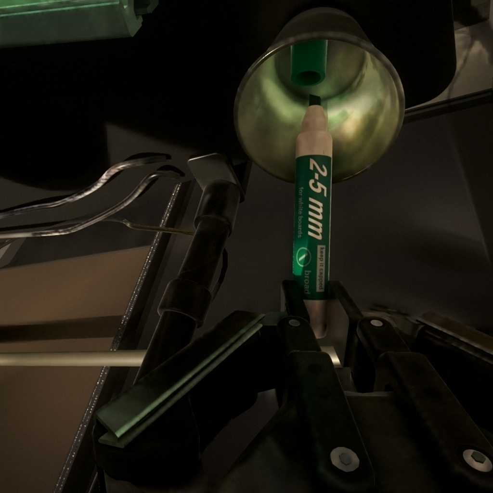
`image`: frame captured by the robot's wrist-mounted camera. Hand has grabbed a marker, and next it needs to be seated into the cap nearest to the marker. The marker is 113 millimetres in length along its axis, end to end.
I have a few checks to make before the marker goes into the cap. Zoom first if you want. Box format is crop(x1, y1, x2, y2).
crop(250, 50, 360, 160)
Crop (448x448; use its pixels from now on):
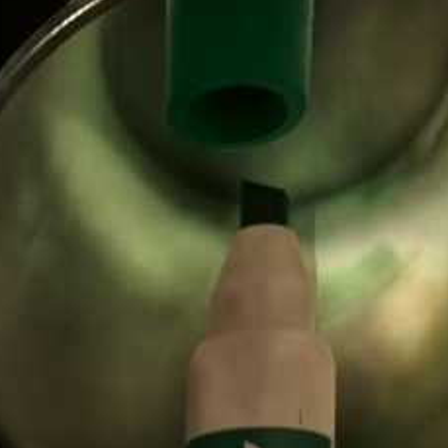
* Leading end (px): [260, 180]
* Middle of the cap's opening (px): [235, 115]
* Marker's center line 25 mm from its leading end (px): [254, 396]
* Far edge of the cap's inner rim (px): [235, 142]
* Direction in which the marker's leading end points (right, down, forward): [0.03, -1.00, 0.01]
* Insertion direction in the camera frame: [0.02, -1.00, 0.08]
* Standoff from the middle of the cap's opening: 9 mm
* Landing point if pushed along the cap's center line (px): [260, 108]
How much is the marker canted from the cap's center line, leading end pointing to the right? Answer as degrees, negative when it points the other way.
1
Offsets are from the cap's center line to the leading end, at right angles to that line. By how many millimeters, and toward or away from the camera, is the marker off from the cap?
1 mm toward the camera.
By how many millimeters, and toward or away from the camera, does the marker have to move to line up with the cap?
1 mm away from the camera.
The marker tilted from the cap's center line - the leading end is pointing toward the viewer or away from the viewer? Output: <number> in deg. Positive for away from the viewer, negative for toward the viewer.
-4
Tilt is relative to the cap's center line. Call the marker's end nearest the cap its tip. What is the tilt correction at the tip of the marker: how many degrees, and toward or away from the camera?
4° away from the camera
